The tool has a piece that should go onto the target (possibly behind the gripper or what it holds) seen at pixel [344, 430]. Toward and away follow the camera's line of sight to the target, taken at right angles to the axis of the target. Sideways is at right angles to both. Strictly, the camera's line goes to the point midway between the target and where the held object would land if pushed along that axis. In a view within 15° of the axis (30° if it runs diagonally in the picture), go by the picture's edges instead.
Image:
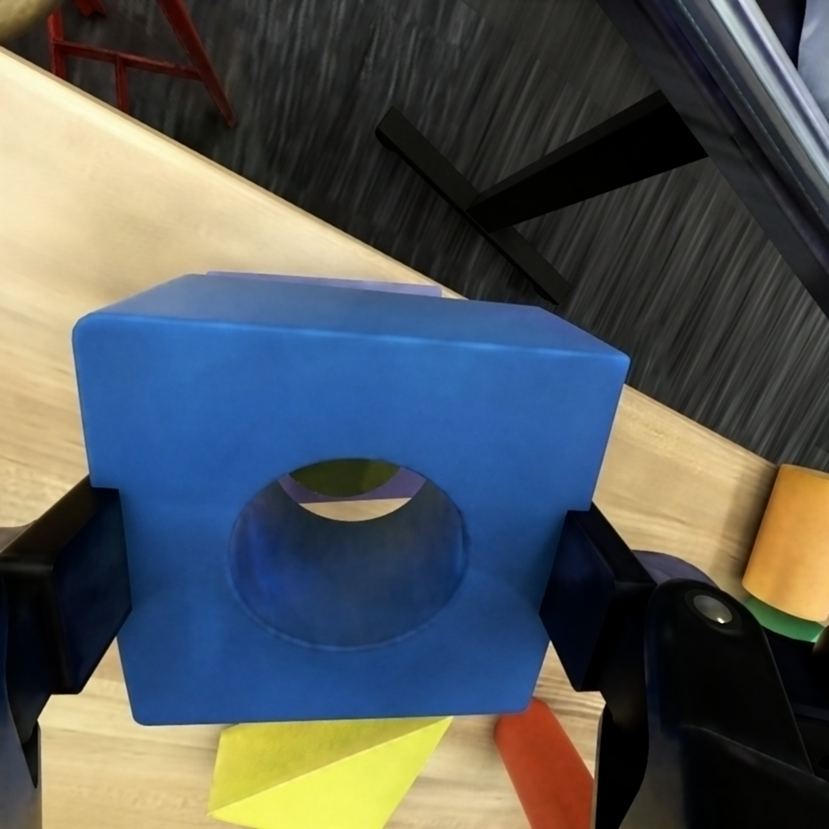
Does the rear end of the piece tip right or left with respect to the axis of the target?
left
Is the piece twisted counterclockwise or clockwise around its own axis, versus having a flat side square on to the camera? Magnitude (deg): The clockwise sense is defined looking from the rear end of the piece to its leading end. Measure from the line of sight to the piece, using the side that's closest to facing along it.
clockwise, 2°
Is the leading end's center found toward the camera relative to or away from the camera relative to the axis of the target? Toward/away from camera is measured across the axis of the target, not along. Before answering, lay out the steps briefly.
Leading end at (355, 453), target at (344, 430)
Gap along the axis ≈ 14.3 mm
Pushed straight on, it lands at (347, 437)
Its miss has a component of 7.9 px away from the camera
Scale that way ≈ 3.63 px/mm
Offset = 7.9 / 3.63 = 2.2 mm
=> away
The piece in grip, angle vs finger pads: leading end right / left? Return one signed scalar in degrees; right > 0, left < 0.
-1
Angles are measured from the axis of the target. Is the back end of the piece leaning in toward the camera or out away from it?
away
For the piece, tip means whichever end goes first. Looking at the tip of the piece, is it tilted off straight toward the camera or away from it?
Toward
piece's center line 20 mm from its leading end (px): (354, 501)
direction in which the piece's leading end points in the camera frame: [-0.11, -0.39, 0.91]
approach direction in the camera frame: [-0.26, -0.22, 0.94]
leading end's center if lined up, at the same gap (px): (351, 445)
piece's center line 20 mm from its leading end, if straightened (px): (369, 484)
